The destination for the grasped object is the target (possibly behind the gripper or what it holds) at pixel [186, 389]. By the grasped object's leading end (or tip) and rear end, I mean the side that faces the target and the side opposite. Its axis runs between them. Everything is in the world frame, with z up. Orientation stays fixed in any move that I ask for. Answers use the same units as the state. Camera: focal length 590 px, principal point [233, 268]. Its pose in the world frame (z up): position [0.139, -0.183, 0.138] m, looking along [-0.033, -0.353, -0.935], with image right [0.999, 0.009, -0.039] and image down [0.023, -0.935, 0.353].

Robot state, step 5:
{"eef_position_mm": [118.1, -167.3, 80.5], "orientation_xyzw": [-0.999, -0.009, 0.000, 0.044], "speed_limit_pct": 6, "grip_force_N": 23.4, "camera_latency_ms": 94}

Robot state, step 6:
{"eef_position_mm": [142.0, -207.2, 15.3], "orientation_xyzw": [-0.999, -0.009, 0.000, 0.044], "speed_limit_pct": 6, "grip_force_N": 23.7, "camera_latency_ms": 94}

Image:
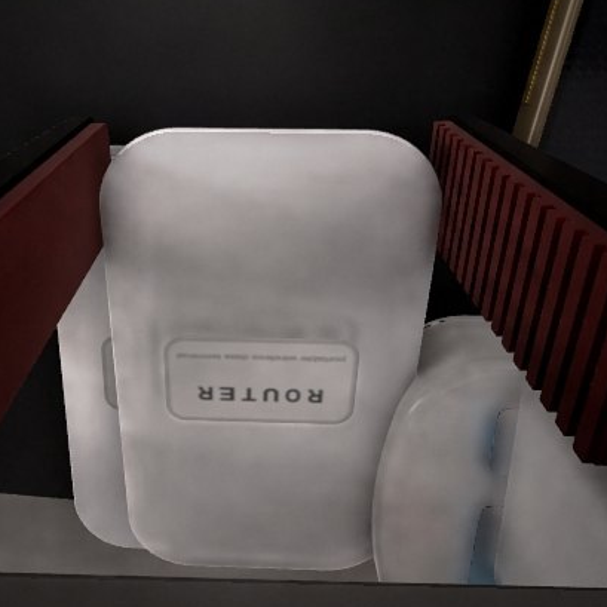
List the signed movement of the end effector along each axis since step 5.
[23.9, -39.9, -65.2]
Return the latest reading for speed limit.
6%
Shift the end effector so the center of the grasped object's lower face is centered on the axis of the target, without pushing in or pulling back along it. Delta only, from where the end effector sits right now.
[-18.5, -10.8, 0.0]
